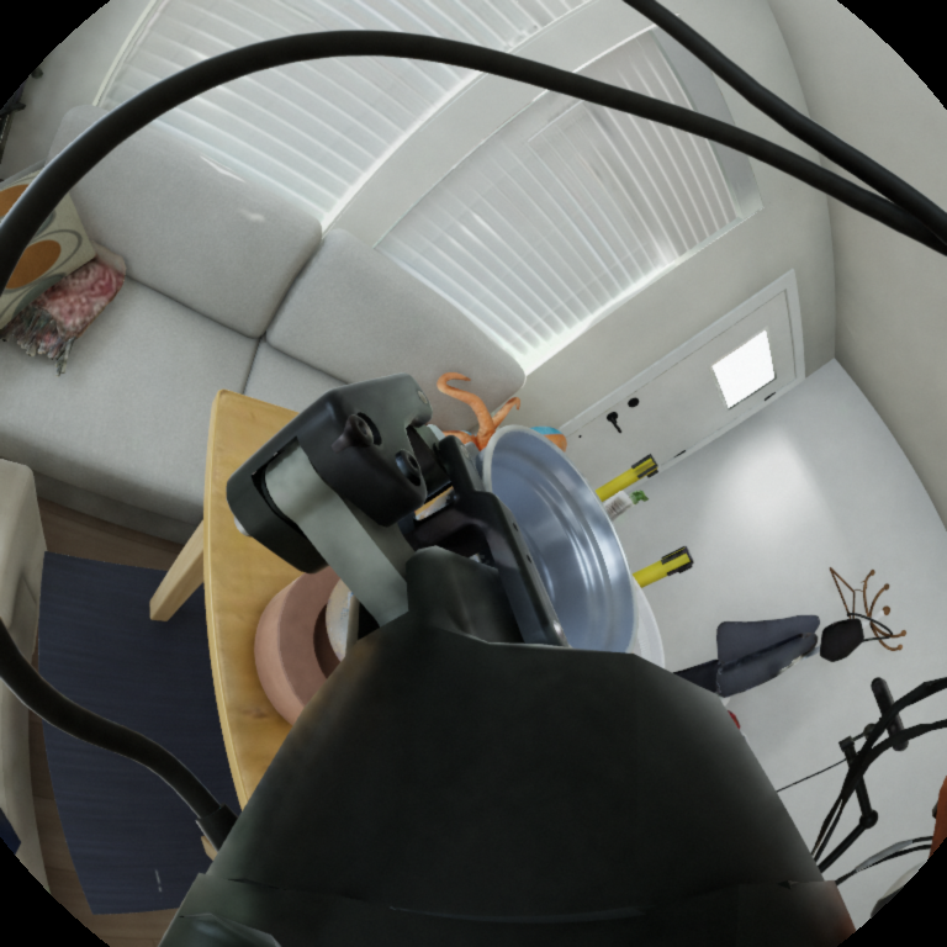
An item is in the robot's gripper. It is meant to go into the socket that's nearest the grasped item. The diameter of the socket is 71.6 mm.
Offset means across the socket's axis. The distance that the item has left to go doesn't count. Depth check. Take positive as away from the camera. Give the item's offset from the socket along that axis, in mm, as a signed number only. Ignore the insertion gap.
-10
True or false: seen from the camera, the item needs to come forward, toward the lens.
False
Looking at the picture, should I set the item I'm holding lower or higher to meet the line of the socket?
lower
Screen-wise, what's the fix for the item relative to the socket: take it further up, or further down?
Take it further down on the screen.
